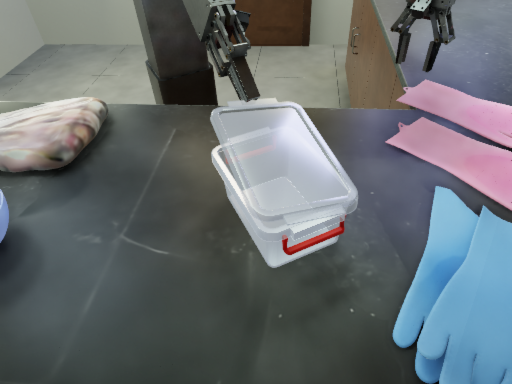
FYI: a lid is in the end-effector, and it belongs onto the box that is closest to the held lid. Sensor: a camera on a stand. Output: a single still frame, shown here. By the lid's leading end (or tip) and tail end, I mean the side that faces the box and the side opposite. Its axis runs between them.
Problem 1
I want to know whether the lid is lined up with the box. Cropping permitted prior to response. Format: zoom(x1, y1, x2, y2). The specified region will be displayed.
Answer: zoom(170, 110, 410, 350)
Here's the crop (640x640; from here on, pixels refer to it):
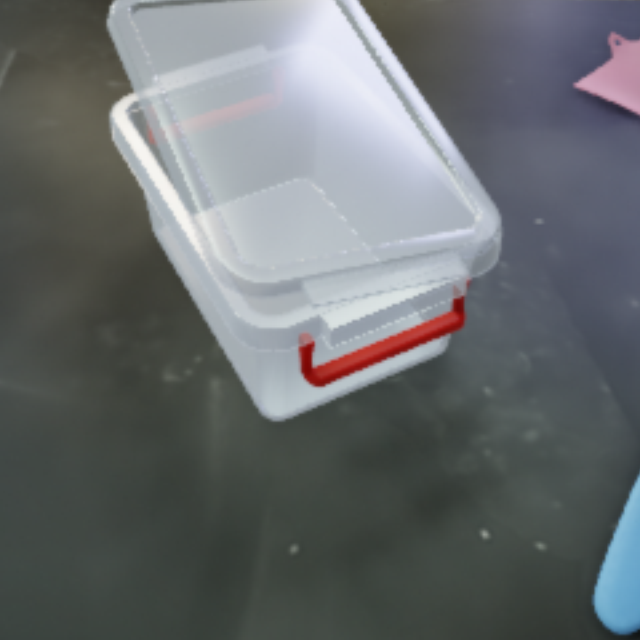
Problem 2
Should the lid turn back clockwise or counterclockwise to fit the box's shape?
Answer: counterclockwise
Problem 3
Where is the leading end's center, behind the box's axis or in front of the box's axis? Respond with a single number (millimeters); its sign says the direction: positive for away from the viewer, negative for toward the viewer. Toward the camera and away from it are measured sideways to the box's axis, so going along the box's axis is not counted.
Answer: +2.4
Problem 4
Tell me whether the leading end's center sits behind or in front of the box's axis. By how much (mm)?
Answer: behind, 2.4 mm
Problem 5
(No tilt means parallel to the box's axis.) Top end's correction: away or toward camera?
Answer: away
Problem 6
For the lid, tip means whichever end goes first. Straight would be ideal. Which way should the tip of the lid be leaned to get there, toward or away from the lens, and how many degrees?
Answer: Toward the lens, 5°
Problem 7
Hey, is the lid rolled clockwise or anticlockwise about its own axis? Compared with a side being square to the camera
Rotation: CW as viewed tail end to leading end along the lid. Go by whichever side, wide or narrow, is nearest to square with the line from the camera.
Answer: anticlockwise
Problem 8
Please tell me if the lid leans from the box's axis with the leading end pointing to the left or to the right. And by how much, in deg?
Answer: left, 13°
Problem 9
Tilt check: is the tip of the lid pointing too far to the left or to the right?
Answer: left
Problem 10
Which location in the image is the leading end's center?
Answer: (291, 119)
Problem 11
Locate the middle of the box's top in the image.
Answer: (290, 163)
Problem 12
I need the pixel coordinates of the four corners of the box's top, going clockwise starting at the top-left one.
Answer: (94, 93), (311, 27), (531, 249), (260, 358)
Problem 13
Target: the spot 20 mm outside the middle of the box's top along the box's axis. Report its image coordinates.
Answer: (290, 132)
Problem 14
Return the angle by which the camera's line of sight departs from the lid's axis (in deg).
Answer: 49°
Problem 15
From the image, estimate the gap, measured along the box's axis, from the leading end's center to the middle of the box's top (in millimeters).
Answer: 26.9 mm
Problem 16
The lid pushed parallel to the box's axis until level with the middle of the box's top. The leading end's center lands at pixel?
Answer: (291, 160)
